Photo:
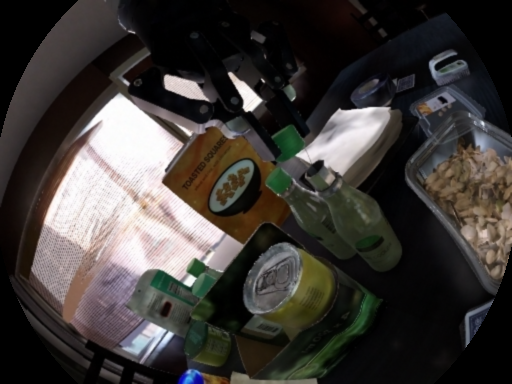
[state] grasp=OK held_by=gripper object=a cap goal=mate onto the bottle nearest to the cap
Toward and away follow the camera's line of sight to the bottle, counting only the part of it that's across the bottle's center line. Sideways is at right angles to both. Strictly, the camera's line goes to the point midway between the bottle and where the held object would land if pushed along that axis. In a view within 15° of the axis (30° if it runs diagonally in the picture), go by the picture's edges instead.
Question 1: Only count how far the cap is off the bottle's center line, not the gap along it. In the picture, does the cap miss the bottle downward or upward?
It misses downward in the picture.
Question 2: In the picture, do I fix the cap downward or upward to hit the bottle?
Fix it upward in the picture.
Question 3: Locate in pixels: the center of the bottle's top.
(314, 168)
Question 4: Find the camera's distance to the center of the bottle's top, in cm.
14.2 cm
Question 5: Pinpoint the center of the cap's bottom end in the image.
(291, 153)
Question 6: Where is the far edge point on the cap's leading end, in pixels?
(289, 151)
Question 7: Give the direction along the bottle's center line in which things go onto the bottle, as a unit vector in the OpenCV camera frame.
[0.74, 0.61, 0.28]
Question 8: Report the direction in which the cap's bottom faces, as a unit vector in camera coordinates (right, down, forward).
[0.59, 0.76, 0.27]
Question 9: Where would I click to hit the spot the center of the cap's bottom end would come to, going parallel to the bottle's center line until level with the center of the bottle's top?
(310, 172)
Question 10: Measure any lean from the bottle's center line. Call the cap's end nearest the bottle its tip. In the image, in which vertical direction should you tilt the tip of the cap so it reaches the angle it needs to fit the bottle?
Up
